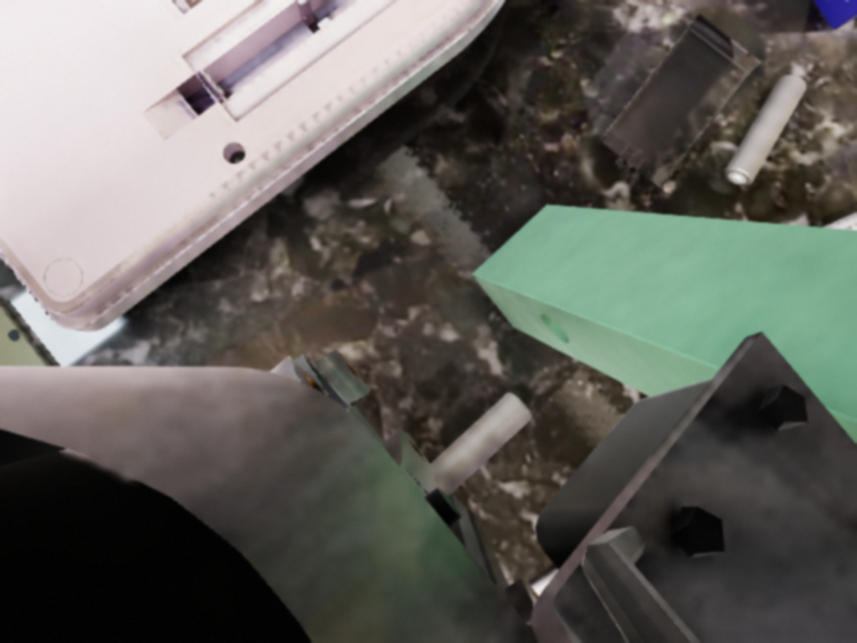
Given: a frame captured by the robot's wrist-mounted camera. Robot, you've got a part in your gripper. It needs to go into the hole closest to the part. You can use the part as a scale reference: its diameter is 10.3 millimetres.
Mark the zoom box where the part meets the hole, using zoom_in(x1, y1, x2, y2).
zoom_in(420, 260, 700, 540)
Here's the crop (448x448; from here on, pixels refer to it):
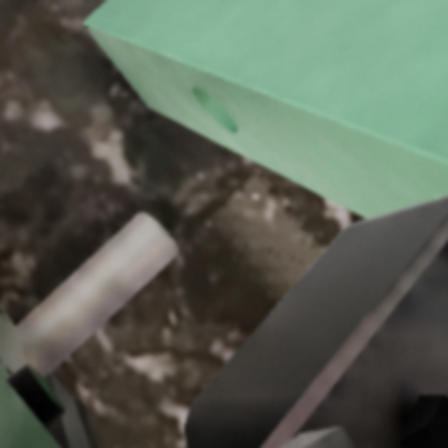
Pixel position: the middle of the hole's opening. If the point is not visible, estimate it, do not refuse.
(214, 109)
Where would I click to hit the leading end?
(161, 230)
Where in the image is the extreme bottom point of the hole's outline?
(237, 132)
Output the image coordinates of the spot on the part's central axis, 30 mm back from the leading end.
(42, 340)
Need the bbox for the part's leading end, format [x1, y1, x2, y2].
[142, 209, 181, 251]
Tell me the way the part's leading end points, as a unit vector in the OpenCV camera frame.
[0.75, -0.66, 0.12]
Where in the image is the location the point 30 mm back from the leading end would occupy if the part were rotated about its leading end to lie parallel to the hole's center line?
(44, 343)
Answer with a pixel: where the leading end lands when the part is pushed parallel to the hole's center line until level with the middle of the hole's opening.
(241, 153)
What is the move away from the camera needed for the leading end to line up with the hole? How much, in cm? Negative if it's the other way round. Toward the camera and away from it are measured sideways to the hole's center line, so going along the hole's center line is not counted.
-0.95
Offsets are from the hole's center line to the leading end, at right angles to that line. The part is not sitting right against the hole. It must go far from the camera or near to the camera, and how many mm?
Near to the camera, by 9.5 mm.
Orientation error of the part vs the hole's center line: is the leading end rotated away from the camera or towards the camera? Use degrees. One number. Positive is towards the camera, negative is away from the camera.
-2
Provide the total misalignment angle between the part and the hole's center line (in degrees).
2 degrees
